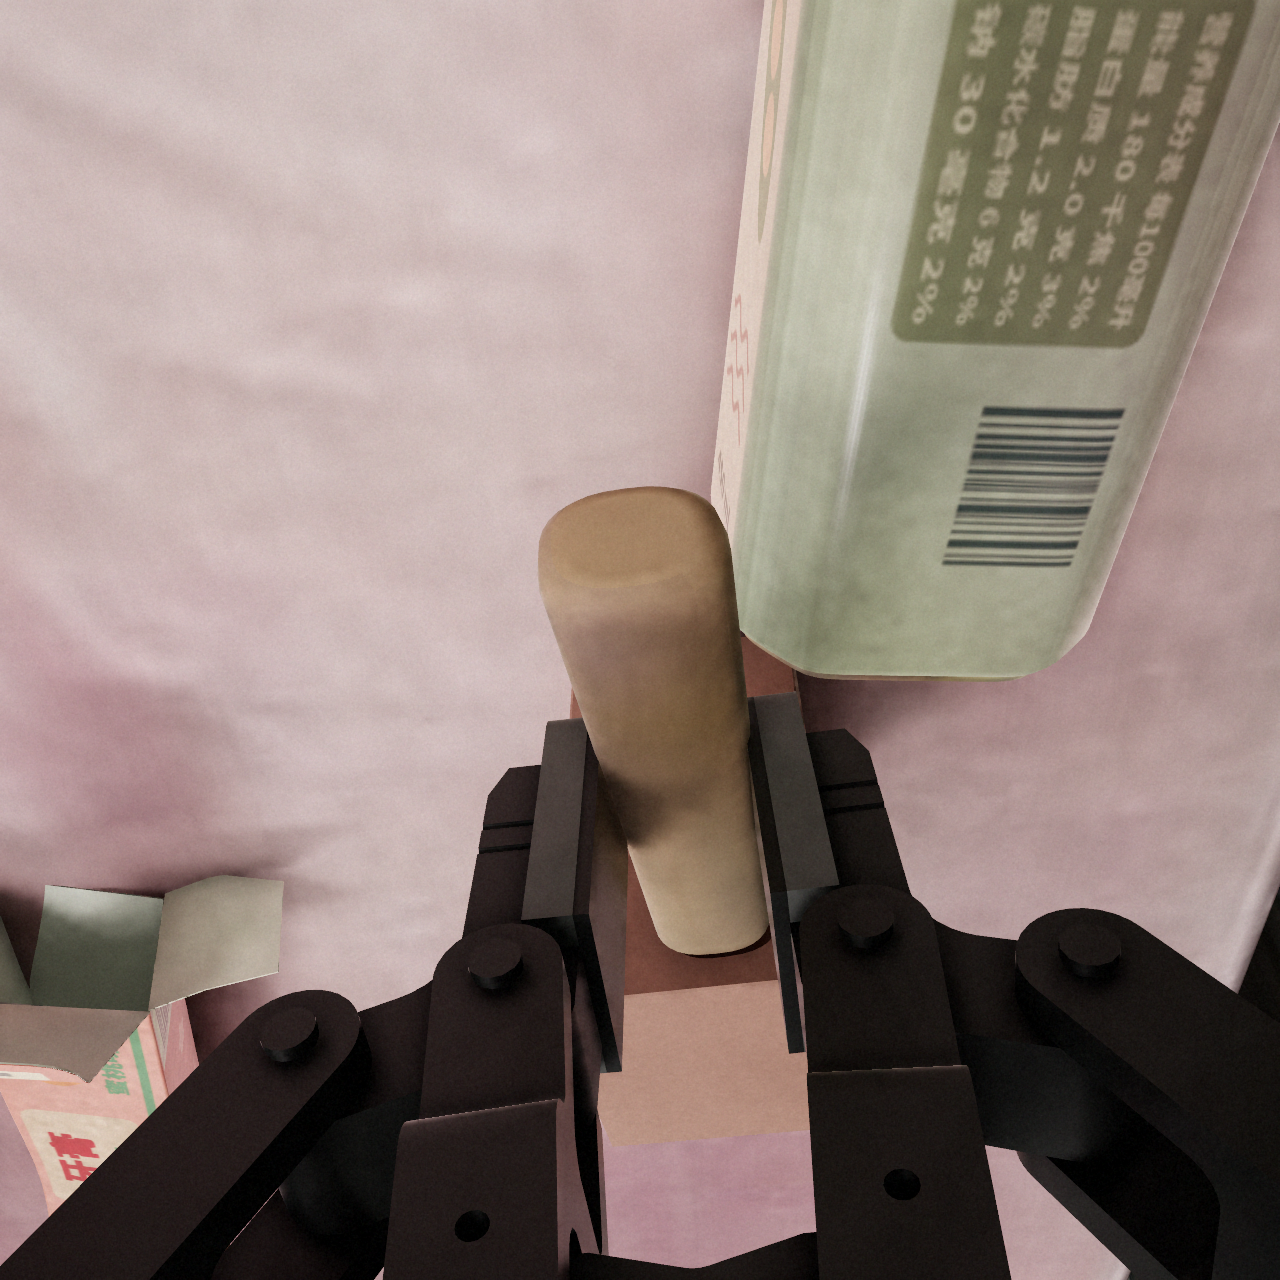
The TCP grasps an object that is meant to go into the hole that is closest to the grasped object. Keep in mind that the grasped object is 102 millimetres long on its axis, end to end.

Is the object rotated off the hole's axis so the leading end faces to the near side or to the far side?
Far side

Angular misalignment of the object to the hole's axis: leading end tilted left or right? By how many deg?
Left, 1°

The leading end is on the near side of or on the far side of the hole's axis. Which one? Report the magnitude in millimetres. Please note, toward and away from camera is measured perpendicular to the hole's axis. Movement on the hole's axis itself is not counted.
Near side, 10.6 mm

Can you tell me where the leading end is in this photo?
(712, 914)

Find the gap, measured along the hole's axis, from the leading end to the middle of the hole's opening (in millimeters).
16.9 mm

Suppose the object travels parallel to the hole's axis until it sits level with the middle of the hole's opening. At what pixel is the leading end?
(728, 974)

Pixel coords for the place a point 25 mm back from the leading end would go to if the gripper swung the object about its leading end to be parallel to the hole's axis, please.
(684, 811)

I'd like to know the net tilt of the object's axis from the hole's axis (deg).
17°
